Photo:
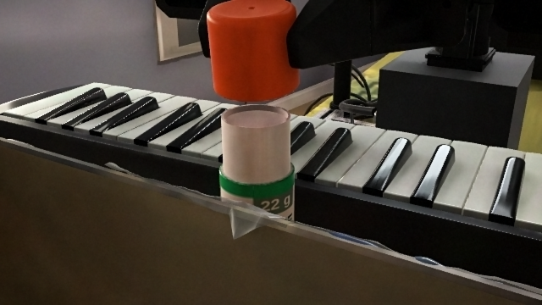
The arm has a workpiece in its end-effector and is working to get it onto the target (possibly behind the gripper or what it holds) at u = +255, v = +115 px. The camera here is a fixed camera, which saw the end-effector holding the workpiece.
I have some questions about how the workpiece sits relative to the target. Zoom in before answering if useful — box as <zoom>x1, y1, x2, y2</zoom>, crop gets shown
<zoom>120, 0, 350, 230</zoom>
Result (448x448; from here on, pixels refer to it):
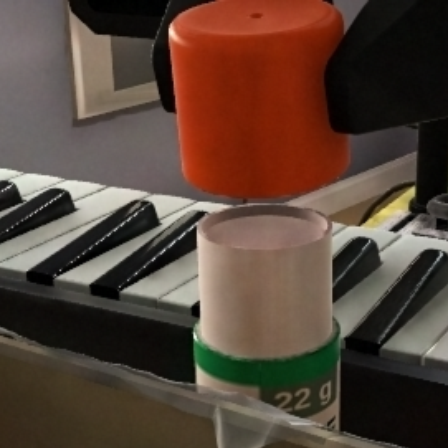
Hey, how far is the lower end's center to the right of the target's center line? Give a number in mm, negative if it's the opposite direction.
0
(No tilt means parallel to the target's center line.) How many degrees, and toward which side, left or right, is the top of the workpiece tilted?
3 degrees, left
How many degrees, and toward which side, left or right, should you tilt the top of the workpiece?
3 degrees, right
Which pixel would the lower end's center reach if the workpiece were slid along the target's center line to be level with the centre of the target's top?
[268, 247]
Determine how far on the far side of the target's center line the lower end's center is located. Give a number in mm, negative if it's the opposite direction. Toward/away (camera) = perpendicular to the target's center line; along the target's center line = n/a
-11
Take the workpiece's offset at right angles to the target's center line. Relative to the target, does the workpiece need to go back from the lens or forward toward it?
Back from the lens, 11 mm.
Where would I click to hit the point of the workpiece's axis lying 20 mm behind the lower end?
[257, 37]
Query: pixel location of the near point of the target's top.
[265, 249]
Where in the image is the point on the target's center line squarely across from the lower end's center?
[263, 146]
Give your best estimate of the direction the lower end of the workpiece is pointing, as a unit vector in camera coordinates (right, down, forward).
[0.06, 0.87, 0.49]
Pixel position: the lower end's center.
[266, 165]
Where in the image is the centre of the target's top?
[264, 225]
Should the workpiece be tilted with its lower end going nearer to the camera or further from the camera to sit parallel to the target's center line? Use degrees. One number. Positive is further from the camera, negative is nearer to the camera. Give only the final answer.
-5
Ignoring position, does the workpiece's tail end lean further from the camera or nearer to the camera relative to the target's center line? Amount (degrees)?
nearer, 5 degrees
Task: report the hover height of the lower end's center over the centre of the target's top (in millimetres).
14 mm
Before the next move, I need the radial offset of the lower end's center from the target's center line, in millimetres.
11 mm
